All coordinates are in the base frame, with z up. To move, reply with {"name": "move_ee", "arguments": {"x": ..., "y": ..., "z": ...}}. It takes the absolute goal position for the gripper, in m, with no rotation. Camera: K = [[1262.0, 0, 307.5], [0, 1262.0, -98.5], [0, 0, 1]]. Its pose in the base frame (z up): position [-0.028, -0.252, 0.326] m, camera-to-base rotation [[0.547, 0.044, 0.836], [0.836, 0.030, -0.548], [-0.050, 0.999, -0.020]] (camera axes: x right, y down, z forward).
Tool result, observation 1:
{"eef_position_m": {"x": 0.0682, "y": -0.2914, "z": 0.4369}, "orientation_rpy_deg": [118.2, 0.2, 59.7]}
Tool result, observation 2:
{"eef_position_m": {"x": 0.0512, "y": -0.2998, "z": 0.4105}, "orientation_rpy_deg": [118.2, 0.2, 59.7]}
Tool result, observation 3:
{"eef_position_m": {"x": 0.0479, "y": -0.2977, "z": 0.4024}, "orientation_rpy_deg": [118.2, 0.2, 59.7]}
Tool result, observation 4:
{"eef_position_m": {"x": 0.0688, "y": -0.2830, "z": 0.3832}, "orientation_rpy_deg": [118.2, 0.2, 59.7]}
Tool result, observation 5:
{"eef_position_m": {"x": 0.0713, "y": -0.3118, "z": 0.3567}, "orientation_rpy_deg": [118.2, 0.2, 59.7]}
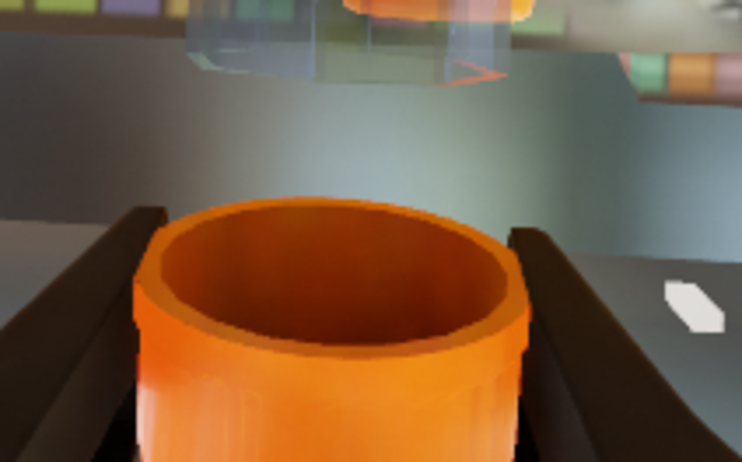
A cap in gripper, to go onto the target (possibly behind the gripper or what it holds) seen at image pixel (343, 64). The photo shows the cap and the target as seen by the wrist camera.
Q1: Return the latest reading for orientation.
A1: [118.2, 0.2, 59.7]
